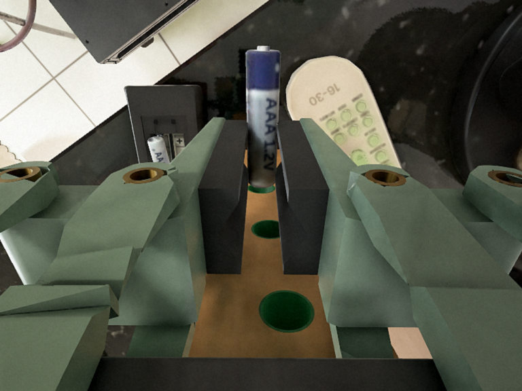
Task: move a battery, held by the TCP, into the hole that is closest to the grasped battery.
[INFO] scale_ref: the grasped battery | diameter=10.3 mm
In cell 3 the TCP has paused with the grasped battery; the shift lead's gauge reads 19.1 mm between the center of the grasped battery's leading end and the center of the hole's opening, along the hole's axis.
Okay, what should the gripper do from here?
Tilt the battery's back end 5 degrees further from the camera, pivoting on its leading end. Shift the battery 3.3 mm to the right. Then push it straight in.
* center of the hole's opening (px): [269, 228]
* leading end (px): [261, 182]
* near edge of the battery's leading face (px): [261, 189]
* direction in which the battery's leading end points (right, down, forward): [-0.01, 0.87, 0.49]
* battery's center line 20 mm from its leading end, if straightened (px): [262, 127]
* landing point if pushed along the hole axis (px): [261, 228]
